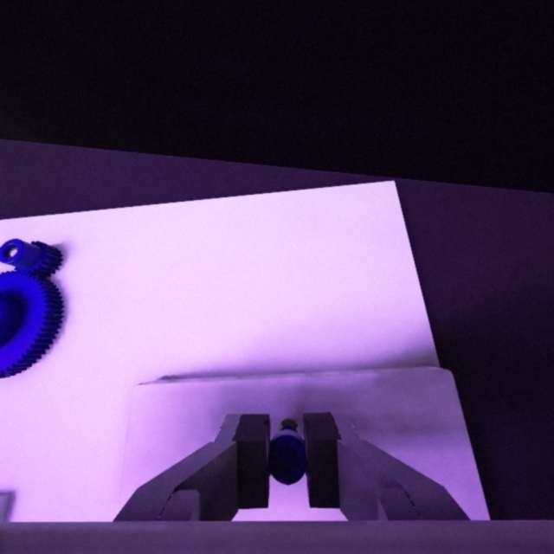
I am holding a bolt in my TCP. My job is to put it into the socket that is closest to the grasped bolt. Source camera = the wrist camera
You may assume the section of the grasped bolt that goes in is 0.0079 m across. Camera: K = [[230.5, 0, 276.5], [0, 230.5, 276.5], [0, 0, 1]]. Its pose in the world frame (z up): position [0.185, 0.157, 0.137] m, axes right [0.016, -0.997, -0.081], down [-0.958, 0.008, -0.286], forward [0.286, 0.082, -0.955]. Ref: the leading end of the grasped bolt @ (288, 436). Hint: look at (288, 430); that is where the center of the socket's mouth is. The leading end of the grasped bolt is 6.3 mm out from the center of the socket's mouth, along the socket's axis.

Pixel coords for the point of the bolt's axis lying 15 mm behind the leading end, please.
(288, 446)

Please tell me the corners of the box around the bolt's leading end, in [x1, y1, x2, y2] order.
[279, 424, 298, 447]

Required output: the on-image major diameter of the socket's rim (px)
23

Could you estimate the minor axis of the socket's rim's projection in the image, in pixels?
20

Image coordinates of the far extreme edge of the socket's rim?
(287, 441)

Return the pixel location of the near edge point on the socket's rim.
(289, 418)

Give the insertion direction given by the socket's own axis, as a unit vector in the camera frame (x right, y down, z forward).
[0.08, 0.29, 0.95]

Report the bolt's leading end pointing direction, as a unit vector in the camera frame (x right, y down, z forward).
[0.07, 0.39, 0.92]

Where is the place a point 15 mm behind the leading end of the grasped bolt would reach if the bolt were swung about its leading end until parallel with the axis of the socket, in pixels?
(287, 452)

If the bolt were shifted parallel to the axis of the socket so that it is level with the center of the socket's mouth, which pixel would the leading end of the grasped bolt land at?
(289, 430)

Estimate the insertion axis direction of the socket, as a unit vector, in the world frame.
[0.00, 0.00, -1.00]

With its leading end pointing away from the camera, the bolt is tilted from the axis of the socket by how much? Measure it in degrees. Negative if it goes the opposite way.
6

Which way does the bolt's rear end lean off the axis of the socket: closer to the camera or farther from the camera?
Closer

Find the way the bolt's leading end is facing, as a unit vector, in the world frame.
[-0.11, 0.01, -0.99]
